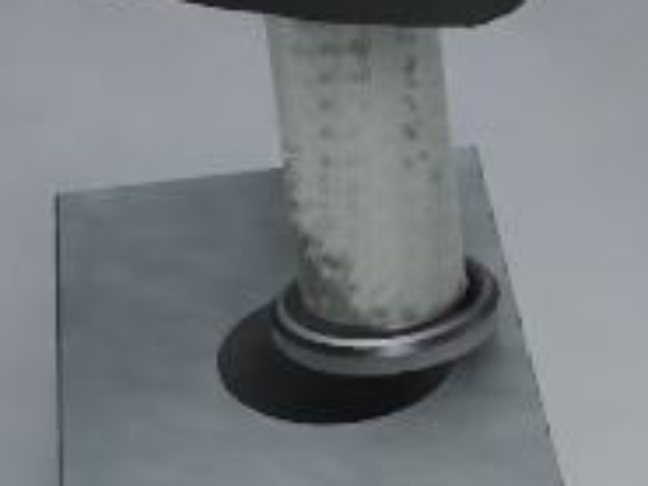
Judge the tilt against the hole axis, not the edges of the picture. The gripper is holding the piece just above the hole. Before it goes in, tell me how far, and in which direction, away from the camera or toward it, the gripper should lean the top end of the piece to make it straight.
6 degrees, toward the camera
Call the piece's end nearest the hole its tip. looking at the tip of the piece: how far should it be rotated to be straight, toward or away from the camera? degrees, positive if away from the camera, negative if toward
+6°
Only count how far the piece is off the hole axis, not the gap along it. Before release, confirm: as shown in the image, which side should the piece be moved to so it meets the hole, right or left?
Left
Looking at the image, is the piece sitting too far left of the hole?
No
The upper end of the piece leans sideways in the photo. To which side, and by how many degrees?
Left, 2°
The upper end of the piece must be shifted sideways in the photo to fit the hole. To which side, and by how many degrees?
Right, 2°
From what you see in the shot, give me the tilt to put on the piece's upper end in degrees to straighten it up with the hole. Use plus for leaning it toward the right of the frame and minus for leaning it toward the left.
2°
